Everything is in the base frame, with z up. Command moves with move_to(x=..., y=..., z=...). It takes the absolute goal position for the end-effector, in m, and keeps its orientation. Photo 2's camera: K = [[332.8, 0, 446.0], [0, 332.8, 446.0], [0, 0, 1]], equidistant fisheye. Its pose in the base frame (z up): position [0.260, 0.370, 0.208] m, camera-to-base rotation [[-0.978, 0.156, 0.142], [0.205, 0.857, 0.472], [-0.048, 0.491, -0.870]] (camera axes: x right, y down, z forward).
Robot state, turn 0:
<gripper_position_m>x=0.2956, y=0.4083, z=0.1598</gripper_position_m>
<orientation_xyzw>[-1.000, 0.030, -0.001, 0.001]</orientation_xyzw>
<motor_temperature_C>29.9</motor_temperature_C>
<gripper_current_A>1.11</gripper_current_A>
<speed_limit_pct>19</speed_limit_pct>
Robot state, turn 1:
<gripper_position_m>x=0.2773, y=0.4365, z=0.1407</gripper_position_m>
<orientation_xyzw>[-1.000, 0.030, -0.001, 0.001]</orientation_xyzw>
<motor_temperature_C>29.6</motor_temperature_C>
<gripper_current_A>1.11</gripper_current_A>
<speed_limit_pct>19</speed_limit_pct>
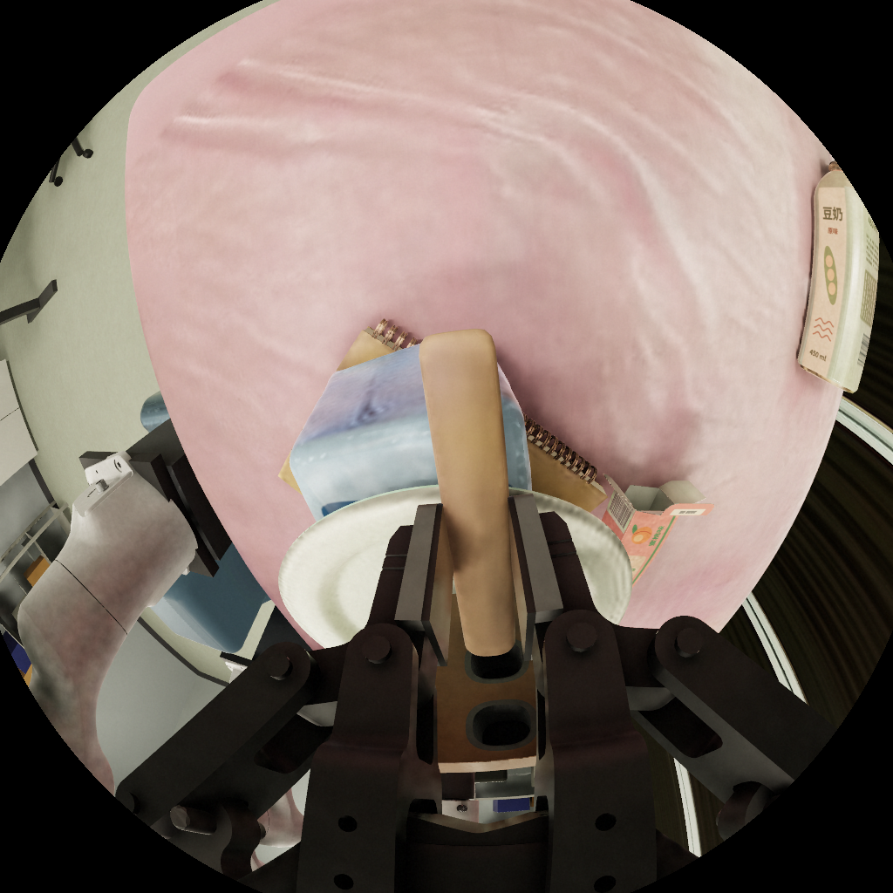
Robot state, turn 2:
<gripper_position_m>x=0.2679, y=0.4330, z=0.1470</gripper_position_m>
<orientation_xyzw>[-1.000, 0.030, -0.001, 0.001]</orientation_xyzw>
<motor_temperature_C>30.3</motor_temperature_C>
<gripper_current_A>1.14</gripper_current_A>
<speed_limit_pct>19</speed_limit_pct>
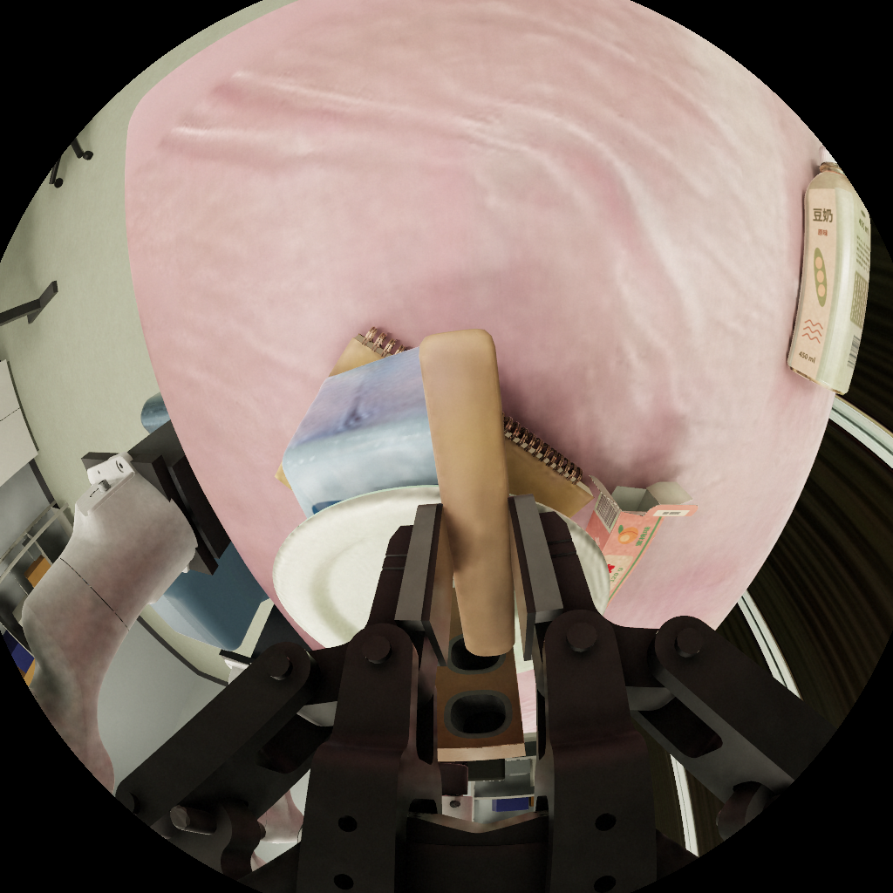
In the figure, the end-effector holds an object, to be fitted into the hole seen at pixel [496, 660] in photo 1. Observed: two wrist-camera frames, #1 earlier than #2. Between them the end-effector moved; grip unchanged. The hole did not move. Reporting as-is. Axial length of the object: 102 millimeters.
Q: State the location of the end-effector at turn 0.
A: x=0.2956, y=0.4083, z=0.1598
